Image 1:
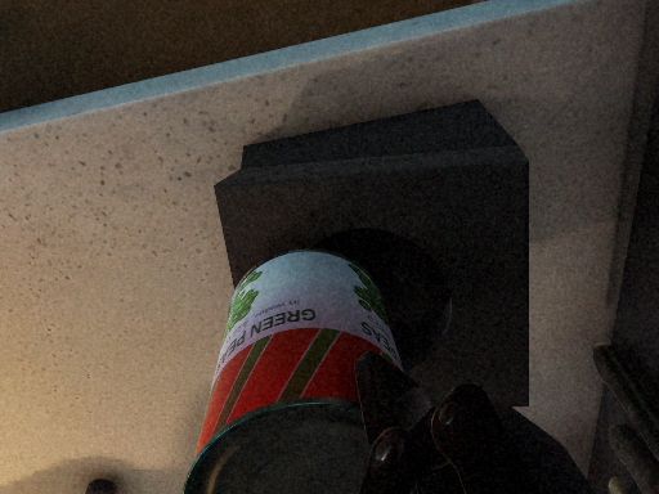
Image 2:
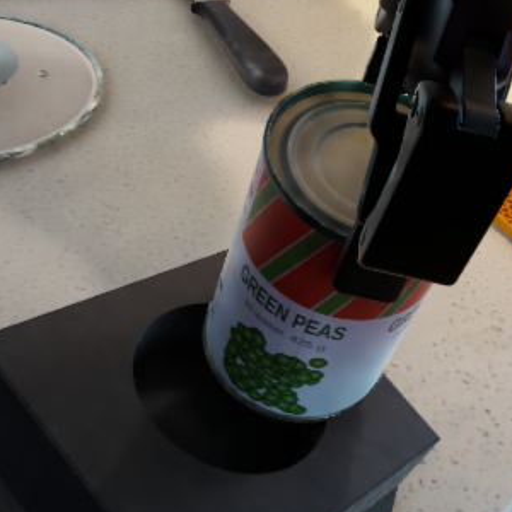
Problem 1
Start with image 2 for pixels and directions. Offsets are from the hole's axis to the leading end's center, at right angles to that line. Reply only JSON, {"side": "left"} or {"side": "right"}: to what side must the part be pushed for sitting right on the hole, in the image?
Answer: {"side": "left"}

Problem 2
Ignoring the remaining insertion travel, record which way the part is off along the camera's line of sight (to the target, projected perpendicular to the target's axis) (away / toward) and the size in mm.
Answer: Away, 25.9 mm

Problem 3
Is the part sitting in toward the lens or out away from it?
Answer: out

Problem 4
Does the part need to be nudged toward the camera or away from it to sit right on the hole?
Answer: Toward it

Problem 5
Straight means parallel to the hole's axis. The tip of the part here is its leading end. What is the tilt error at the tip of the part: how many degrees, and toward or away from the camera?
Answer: 13° away from the camera

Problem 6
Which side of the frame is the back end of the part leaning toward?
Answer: Left

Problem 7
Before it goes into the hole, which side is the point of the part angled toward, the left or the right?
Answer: It's angled toward the right.
